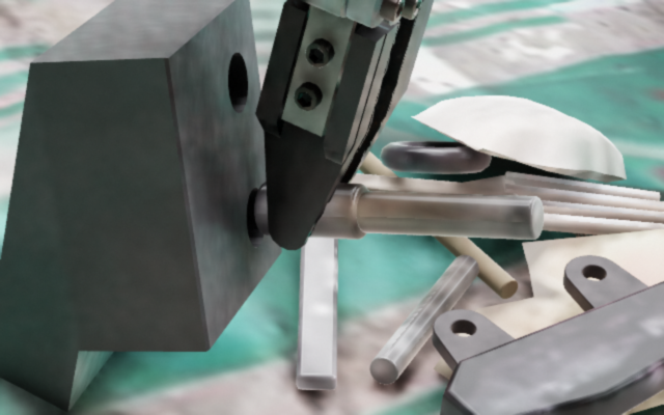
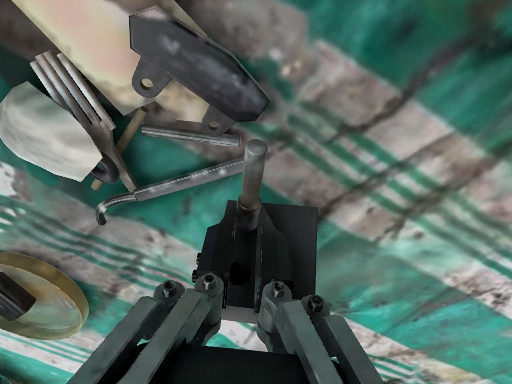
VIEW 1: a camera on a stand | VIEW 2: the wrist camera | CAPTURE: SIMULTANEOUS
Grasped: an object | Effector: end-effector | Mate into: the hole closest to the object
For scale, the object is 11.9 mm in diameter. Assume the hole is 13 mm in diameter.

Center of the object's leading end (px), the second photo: (247, 223)
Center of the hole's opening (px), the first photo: (256, 217)
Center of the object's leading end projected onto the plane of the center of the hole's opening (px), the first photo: (254, 208)
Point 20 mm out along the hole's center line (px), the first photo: (345, 216)
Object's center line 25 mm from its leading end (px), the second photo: (249, 197)
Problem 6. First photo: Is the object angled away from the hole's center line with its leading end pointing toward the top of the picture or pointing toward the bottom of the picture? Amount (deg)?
3 degrees up
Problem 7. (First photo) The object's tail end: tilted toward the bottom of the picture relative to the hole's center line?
Yes
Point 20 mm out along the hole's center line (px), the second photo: (244, 201)
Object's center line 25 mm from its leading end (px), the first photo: (371, 212)
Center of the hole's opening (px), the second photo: (248, 221)
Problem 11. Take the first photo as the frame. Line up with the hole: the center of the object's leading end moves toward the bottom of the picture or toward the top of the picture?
Down
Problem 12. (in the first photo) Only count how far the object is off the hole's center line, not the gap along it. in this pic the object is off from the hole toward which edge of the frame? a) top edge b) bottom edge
a
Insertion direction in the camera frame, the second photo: [0.06, 0.59, 0.80]
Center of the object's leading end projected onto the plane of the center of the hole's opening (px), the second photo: (247, 225)
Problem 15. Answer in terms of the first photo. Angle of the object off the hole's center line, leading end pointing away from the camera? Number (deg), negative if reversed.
7
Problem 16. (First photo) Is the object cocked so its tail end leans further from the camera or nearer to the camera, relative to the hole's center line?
Nearer
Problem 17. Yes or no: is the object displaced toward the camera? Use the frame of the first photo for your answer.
Yes
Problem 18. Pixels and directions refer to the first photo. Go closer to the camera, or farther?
Farther.
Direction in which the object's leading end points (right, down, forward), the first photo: [-0.92, -0.04, 0.39]
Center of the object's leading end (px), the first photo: (264, 207)
